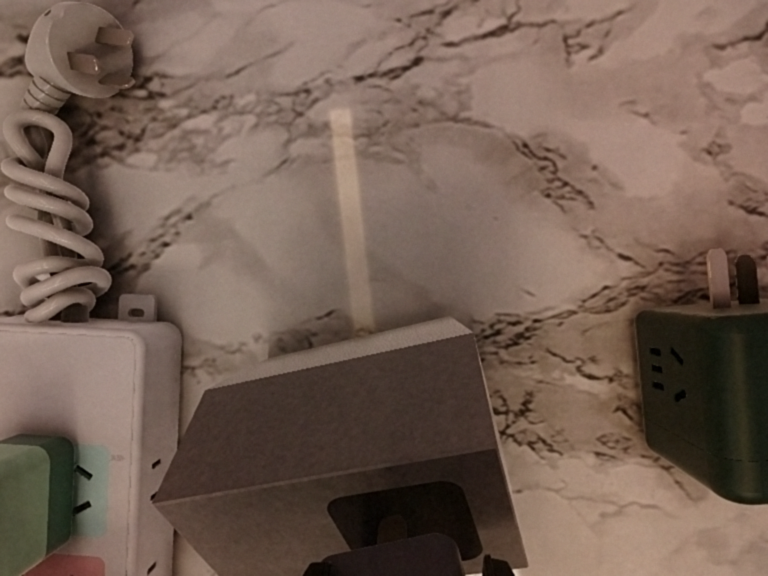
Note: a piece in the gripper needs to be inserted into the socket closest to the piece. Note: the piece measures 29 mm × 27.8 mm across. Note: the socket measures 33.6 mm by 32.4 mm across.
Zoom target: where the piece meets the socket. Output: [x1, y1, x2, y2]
[260, 286, 550, 576]
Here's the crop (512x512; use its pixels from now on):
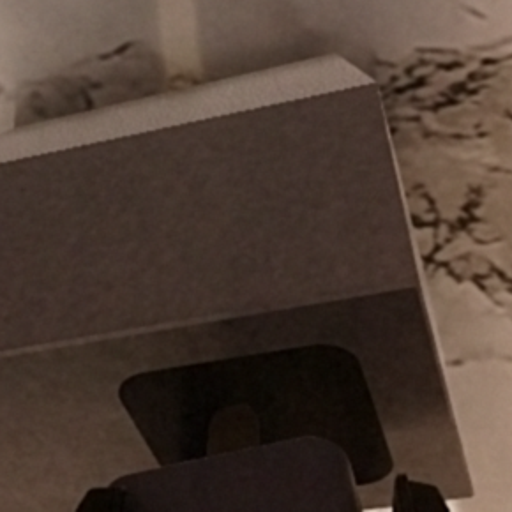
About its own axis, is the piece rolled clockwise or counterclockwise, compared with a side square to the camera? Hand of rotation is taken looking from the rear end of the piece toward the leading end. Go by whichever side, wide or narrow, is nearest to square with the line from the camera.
Counterclockwise
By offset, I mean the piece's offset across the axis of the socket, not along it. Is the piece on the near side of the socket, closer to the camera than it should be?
Yes
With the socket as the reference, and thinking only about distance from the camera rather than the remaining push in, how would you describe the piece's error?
Closer to the camera than the target
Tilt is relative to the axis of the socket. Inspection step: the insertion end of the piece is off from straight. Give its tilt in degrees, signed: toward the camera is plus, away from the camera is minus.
-18°
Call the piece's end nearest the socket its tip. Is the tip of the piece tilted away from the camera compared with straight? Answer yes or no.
yes
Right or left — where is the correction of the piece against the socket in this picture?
Right
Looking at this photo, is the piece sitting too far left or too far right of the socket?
It's sitting too far left.
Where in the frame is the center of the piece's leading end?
(246, 449)
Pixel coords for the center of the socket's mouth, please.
(260, 431)
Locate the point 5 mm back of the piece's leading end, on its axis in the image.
(246, 480)
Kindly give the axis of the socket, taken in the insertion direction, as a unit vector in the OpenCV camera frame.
[0.02, -0.54, 0.84]
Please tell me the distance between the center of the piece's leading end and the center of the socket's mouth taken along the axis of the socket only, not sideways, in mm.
5 mm
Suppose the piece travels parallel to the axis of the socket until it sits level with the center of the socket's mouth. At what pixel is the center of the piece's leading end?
(246, 414)
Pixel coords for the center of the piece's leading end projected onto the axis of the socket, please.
(261, 467)
